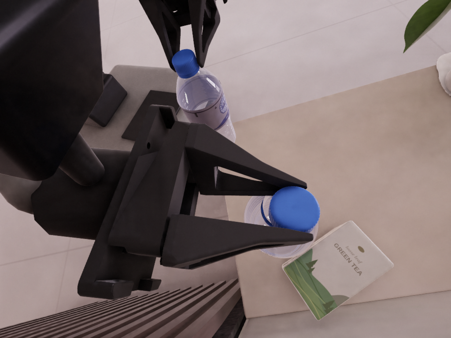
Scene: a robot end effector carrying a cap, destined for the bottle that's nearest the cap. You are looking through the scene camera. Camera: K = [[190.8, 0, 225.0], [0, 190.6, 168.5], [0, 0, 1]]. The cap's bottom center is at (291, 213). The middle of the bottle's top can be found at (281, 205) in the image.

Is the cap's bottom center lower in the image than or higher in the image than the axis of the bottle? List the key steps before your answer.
Bottom at (291, 213), bottle at (281, 205)
Gap along the axis ≈ 5.8 mm
Pushed straight on, it lands at (291, 215)
Its miss has a component of 10.3 px toward the bottom of the picture
Scale that way ≈ 1.47 px/mm
Offset = 10.3 / 1.47 = 7.0 mm
So: lower
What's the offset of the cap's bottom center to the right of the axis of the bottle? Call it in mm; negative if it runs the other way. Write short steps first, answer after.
Bottom at (291, 213), bottle at (281, 205)
Gap along the axis ≈ 5.8 mm
Pushed straight on, it lands at (291, 215)
Its miss has a component of 8.5 px to the right
Scale that way ≈ 1.52 px/mm
Offset = 8.5 / 1.52 = 5.6 mm
So: 5.6
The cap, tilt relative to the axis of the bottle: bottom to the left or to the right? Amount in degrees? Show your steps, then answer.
Bottom at (291, 213)
10 mm back along its center line: (293, 208)
If it were straight, that would be at (293, 210)
The difference has a component of 0.8 px to the right
At about 1.75 px/mm, that's 0.8 / 1.75 = 0.5 mm
Its tail end leans asin(0.5 / 10) = 3° that way, so its bottom points to the left
So: left, 3°
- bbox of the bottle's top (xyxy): [262, 188, 300, 224]
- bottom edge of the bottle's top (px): (283, 224)
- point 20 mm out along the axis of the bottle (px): (282, 197)
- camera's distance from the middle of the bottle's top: 14.0 cm
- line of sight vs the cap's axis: 18°
